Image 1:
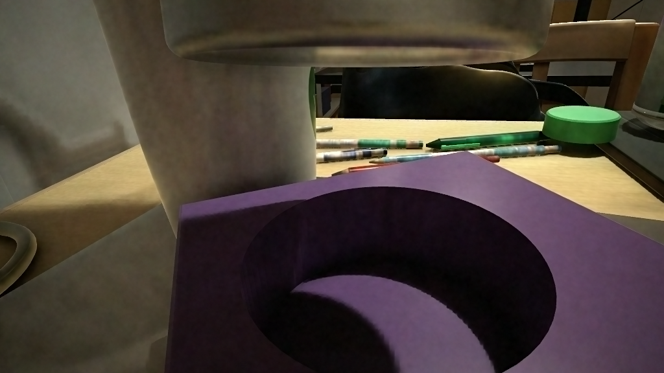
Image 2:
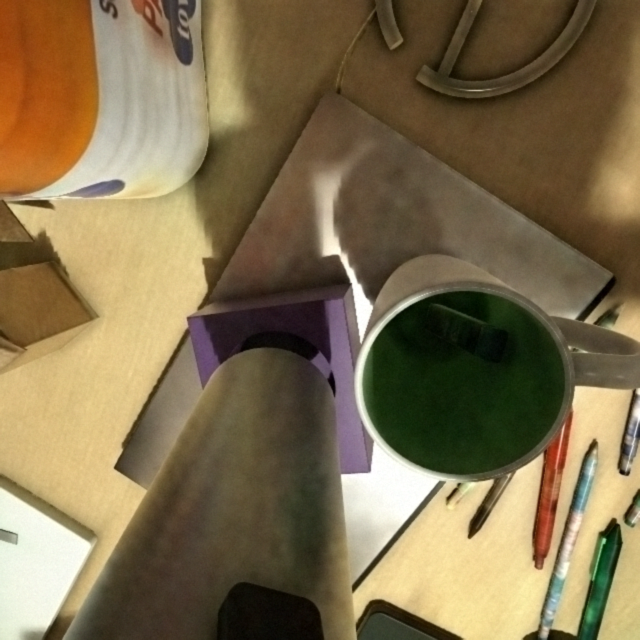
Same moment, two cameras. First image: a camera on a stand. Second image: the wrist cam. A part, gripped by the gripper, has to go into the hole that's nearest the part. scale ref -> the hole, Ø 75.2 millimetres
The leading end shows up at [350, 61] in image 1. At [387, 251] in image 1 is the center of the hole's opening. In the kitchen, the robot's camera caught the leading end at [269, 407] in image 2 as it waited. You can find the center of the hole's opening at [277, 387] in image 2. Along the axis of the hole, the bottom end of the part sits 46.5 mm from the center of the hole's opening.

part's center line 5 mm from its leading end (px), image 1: [351, 36]
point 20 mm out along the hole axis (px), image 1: [389, 181]
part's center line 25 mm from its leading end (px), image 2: [264, 431]
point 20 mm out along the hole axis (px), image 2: [269, 399]
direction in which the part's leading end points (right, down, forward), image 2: [0.01, -0.32, 0.95]
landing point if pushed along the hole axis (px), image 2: [288, 377]
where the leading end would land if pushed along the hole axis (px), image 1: [355, 239]
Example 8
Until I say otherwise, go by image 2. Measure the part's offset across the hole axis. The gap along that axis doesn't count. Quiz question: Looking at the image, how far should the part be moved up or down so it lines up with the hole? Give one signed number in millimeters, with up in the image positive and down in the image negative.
-7.0 mm
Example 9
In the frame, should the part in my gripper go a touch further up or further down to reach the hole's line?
down
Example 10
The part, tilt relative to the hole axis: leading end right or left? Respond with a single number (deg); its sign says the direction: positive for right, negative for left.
-9
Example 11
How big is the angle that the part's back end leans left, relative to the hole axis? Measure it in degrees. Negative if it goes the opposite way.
-9
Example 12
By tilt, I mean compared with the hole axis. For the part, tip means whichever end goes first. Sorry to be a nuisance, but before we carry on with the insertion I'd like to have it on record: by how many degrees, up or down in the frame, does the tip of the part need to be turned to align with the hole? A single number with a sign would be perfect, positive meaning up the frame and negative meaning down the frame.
-4°
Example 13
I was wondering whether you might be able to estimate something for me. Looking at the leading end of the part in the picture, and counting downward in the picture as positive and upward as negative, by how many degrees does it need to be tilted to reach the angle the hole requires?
+4°
